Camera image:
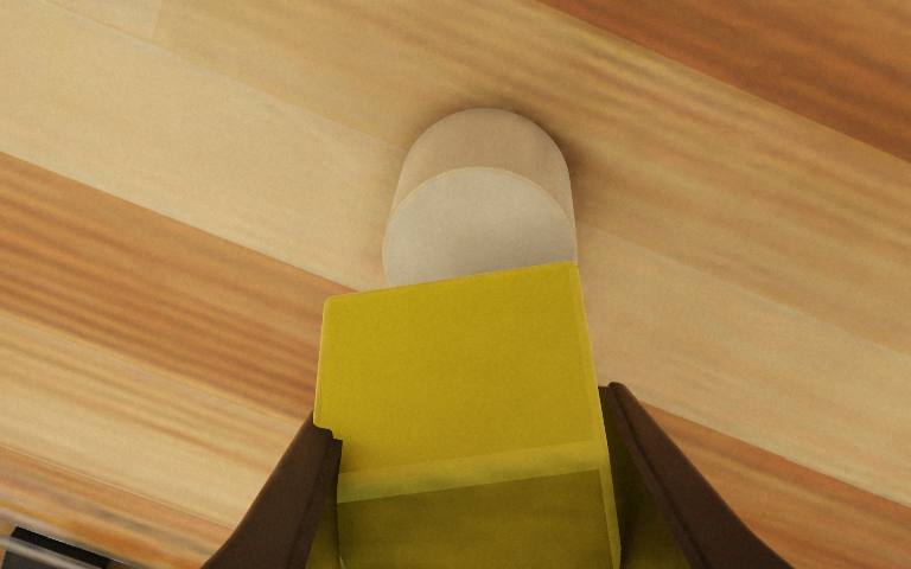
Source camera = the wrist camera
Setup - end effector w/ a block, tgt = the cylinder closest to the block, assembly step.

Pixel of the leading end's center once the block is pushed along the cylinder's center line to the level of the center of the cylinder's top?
(477, 260)
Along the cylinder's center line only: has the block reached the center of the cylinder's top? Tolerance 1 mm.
no
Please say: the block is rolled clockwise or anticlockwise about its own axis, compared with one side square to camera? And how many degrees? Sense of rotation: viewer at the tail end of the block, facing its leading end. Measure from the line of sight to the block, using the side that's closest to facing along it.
anticlockwise, 8°
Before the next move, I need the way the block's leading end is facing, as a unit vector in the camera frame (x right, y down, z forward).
[-0.02, -0.66, 0.75]
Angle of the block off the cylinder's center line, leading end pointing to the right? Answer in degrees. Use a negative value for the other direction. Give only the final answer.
-5
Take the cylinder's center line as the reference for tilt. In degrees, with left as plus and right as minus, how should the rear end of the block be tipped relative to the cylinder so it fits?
+5°
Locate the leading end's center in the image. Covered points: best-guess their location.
(469, 362)
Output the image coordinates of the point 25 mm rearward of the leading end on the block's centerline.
(477, 530)
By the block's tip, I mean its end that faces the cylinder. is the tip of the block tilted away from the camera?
no
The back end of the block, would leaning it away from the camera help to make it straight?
No
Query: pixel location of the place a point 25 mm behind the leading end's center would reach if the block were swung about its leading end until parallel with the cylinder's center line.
(459, 484)
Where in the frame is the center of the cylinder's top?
(479, 260)
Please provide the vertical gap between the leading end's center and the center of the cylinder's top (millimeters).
29.9 mm
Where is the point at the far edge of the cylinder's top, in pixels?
(472, 346)
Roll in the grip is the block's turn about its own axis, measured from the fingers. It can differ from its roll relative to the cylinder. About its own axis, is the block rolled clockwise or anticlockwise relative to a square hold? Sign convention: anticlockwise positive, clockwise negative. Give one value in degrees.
11
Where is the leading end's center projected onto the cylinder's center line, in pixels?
(471, 362)
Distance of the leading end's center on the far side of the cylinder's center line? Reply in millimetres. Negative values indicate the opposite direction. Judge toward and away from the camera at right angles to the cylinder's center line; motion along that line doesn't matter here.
0.0
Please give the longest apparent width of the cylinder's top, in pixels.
197 px
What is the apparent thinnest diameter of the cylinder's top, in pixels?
177 px
